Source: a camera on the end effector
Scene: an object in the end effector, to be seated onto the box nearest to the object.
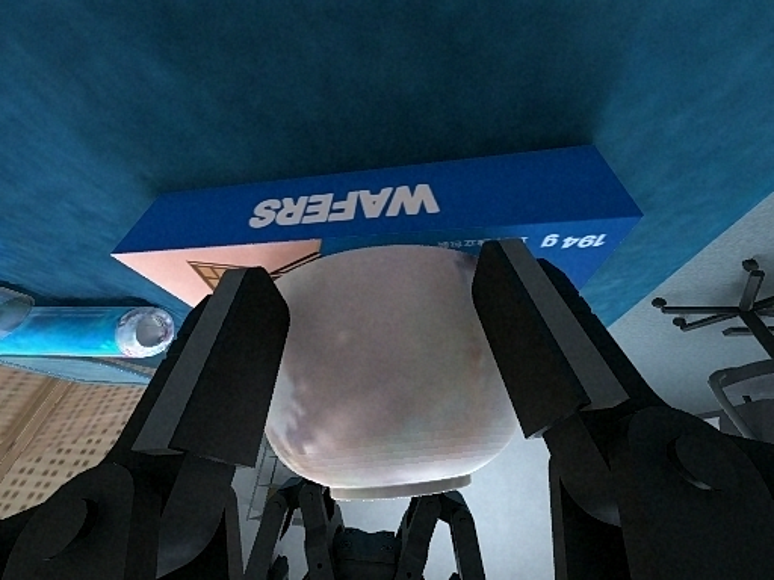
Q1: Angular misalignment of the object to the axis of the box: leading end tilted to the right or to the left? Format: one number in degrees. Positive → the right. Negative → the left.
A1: -8

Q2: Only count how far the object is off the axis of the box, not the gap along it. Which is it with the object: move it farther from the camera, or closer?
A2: Move it farther from the camera, 8.4 mm.

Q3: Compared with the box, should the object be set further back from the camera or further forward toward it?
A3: Further back
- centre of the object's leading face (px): (385, 329)
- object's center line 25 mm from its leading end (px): (390, 383)
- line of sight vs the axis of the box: 60 degrees
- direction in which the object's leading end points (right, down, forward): [-0.08, -0.84, 0.54]
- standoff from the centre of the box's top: 18.7 mm
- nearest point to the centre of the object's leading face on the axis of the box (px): (357, 333)
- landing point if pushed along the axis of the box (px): (387, 296)
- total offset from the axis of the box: 15.9 mm
